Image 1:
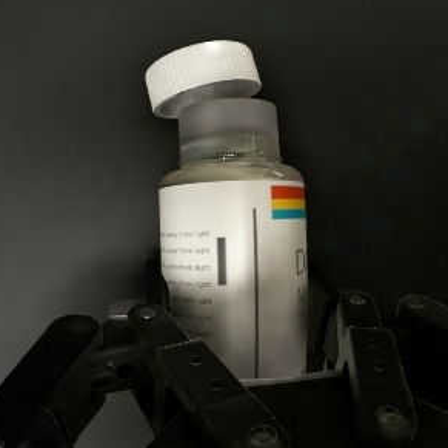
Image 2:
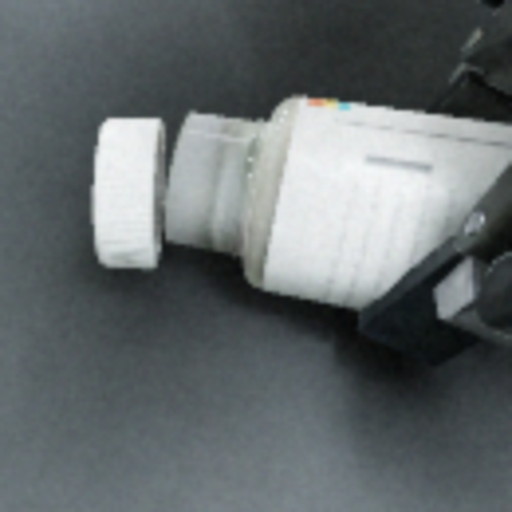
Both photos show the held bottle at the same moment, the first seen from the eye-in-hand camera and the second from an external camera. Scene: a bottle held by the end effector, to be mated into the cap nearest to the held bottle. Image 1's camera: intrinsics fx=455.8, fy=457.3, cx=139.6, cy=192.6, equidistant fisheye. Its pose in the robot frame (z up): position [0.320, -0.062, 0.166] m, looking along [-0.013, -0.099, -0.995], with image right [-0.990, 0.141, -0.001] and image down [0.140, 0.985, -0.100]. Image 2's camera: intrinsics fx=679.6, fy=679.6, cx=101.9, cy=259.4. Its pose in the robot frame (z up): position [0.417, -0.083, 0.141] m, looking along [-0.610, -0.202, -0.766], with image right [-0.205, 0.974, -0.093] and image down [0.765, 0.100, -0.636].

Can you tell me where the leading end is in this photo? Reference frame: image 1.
[227, 111]
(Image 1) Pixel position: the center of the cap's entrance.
[207, 100]
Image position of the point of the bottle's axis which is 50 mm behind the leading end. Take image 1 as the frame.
[233, 254]
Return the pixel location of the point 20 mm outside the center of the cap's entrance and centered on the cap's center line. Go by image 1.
[221, 154]
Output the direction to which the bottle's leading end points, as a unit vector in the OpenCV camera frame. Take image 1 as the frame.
[-0.03, -1.00, 0.08]
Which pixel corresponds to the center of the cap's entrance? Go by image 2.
[158, 194]
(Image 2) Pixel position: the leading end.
[180, 177]
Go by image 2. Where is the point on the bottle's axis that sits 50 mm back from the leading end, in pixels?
[374, 211]
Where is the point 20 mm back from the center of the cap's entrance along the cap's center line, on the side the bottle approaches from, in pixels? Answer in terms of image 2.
[234, 196]
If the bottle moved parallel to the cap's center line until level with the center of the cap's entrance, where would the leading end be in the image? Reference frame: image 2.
[160, 177]
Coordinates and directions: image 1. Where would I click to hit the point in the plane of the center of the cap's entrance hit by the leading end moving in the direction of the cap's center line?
[223, 96]
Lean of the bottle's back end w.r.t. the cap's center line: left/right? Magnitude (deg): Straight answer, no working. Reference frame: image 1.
left, 11 degrees
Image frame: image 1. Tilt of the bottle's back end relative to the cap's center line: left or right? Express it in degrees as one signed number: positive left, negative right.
11
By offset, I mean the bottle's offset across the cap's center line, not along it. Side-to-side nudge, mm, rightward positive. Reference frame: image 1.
-5.6 mm
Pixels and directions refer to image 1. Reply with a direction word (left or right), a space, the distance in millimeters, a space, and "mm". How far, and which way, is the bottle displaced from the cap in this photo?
right 5.6 mm
